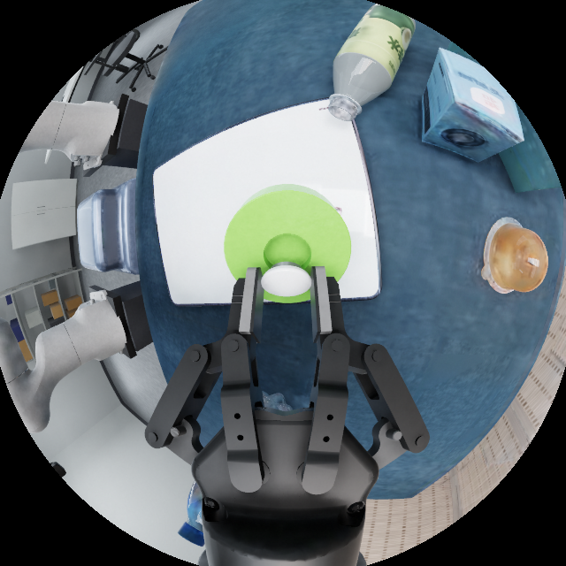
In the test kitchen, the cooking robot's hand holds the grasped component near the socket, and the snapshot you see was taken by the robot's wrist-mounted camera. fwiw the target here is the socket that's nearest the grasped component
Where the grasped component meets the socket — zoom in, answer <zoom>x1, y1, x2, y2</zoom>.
<zoom>240, 200, 340, 300</zoom>
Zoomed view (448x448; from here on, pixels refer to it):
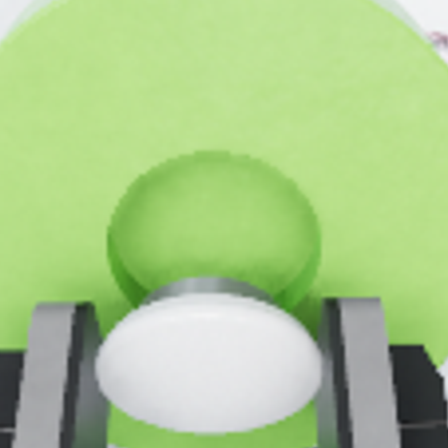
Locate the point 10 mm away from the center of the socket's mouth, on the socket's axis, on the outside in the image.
(213, 285)
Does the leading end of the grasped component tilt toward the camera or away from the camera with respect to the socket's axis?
Toward
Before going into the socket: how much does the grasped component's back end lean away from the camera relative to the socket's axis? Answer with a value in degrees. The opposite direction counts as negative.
21.2
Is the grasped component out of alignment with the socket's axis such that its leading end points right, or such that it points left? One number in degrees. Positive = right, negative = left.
-0.6
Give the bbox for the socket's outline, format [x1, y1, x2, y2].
[107, 151, 321, 337]
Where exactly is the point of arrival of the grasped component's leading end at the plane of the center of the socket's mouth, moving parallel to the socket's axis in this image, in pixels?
(211, 247)
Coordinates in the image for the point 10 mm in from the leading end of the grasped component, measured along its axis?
(209, 388)
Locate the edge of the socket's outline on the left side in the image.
(106, 248)
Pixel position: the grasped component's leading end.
(209, 321)
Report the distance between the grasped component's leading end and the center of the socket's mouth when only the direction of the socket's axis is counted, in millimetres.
19.5 mm
